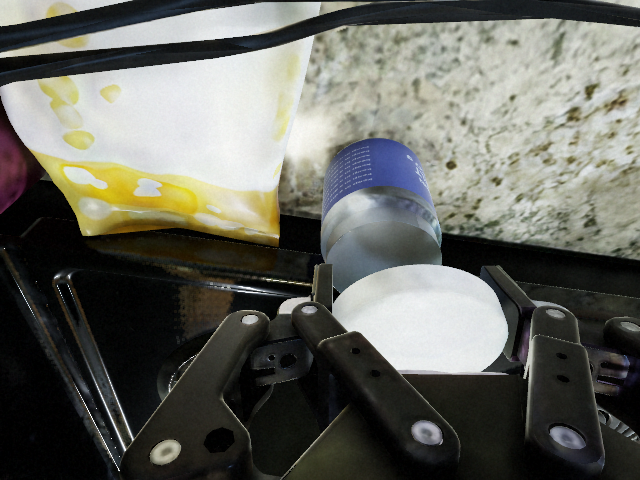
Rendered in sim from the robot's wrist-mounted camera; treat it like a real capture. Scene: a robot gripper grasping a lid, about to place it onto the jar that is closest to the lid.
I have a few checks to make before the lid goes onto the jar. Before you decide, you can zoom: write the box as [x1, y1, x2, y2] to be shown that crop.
[270, 80, 620, 430]
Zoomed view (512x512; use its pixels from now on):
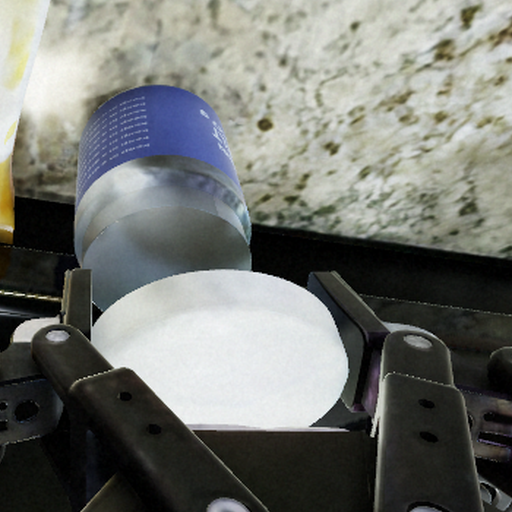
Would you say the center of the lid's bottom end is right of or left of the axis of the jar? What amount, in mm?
8 mm right
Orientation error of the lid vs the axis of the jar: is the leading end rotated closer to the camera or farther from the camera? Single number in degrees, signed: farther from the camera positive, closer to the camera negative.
-1
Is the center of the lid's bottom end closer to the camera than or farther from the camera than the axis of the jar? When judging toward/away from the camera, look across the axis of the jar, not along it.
Closer
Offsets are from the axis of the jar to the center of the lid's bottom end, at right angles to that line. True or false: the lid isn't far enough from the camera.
True
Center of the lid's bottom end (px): (207, 356)
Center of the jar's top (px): (165, 274)
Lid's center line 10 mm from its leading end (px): (213, 388)
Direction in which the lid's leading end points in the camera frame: [0.03, -0.66, 0.75]
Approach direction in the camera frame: [0.03, -0.65, 0.76]
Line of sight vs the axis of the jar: 45°
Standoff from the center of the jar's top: 44 mm
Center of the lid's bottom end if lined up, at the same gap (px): (180, 384)
